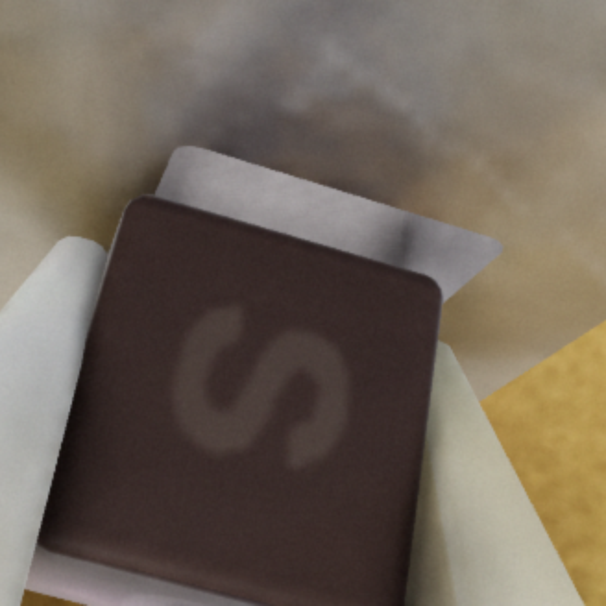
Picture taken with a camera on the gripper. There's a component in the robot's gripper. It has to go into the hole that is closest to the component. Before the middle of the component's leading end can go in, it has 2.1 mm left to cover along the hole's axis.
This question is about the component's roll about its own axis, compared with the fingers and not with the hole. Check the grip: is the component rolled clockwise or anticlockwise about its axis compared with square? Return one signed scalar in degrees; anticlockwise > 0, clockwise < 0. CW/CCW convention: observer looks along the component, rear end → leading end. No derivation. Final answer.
1

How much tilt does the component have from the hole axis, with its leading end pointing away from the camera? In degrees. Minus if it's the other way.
-1

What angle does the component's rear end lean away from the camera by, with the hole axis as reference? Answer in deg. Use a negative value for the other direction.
1

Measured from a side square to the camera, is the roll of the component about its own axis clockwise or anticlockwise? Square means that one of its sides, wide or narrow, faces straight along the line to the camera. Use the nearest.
clockwise

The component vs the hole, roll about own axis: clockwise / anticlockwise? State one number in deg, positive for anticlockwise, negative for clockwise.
1

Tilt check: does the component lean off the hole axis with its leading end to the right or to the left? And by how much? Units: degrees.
0°

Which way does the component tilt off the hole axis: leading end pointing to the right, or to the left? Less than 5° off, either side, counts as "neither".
neither

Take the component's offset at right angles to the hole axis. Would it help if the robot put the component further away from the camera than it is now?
No
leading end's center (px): (257, 282)
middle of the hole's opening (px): (299, 256)
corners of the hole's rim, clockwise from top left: (178, 140), (511, 243), (393, 346), (122, 266)
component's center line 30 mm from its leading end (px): (189, 589)
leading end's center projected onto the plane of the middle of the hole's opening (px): (261, 264)
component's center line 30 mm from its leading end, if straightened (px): (189, 588)
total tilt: 1°
